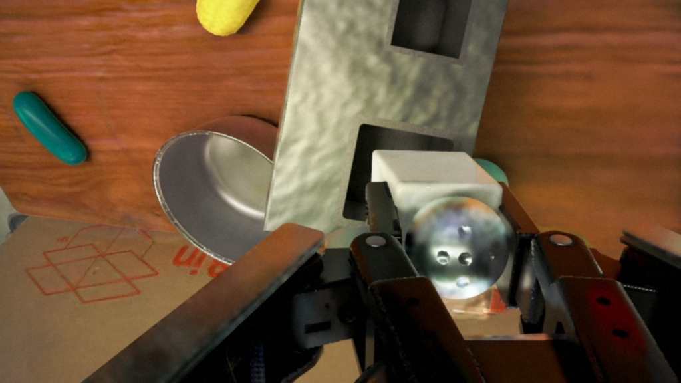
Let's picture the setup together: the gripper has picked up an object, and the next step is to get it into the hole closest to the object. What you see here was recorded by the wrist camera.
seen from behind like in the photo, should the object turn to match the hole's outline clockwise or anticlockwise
clockwise
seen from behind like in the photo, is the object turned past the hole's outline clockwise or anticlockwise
anticlockwise
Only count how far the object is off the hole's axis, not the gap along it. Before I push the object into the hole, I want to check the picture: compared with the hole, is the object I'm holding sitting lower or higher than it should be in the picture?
lower
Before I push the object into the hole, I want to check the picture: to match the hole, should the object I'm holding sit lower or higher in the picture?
higher
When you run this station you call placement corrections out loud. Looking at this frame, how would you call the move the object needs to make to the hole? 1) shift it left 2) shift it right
1
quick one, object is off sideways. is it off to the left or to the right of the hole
to the right
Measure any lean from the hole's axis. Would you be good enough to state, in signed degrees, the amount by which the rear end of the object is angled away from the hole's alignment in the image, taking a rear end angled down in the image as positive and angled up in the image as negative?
-2.5°
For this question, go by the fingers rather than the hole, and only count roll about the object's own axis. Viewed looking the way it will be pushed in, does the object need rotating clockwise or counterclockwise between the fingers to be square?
counterclockwise
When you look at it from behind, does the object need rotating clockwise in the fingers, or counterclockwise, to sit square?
counterclockwise
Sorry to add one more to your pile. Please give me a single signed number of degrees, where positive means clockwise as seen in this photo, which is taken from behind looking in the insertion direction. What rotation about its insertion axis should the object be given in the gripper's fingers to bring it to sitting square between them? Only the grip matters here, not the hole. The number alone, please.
-1.7
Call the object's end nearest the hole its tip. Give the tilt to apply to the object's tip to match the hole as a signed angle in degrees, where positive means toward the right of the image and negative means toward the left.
-6.1°
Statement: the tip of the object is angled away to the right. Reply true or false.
true
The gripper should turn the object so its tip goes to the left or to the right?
So the tip goes to the left.
